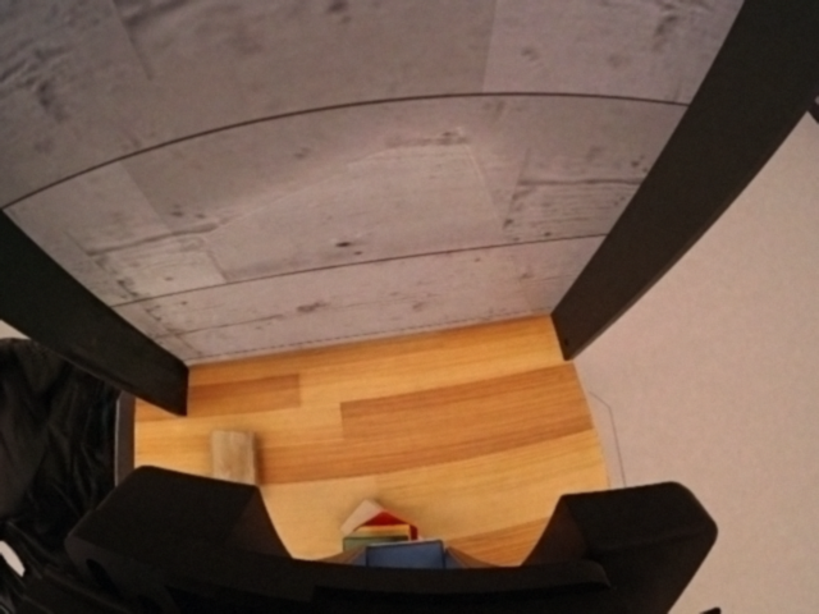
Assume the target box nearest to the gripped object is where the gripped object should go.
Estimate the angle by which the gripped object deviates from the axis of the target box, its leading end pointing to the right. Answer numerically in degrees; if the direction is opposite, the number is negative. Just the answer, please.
0
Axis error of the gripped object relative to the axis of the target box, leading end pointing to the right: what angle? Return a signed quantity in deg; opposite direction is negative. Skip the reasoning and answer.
0
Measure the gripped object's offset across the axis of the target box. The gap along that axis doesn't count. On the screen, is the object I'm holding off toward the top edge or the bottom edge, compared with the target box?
bottom
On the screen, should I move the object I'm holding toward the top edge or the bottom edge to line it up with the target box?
top
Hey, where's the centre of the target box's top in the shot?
(376, 567)
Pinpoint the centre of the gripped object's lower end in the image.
(406, 575)
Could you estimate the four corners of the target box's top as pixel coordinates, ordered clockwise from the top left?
(341, 537), (408, 535), (412, 595), (345, 597)
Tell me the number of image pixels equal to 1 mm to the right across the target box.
2.3
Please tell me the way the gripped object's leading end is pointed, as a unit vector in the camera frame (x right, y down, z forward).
[-0.01, 0.52, 0.86]
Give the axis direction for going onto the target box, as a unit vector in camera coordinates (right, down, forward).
[-0.01, 0.42, 0.91]
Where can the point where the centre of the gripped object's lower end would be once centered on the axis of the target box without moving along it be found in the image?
(375, 570)
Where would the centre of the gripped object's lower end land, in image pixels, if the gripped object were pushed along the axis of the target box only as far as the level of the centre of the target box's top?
(406, 572)
